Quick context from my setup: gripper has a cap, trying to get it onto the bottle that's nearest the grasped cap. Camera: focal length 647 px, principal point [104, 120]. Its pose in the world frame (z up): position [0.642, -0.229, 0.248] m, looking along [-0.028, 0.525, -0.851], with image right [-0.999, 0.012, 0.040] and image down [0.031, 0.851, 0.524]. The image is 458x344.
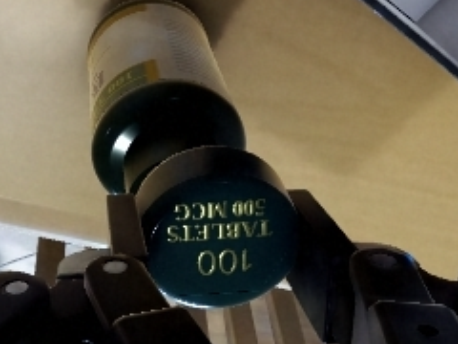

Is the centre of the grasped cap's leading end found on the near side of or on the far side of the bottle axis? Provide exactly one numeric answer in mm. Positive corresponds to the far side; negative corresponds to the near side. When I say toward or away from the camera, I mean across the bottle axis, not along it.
-11.1
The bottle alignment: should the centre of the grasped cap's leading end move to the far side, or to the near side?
far side
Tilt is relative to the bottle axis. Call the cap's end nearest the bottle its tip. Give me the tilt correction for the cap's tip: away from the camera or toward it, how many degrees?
Toward the camera, 4.5°
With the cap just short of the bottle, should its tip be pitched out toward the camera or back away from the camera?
Out toward the camera
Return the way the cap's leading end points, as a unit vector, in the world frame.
[-0.04, 0.07, -1.00]
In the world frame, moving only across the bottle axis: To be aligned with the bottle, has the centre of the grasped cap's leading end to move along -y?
no
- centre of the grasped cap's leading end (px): [209, 210]
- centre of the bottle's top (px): [179, 200]
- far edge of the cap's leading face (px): [223, 268]
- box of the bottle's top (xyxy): [127, 156, 232, 239]
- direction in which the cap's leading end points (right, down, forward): [0.00, -0.46, 0.89]
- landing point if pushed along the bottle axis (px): [196, 164]
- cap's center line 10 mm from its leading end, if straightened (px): [216, 237]
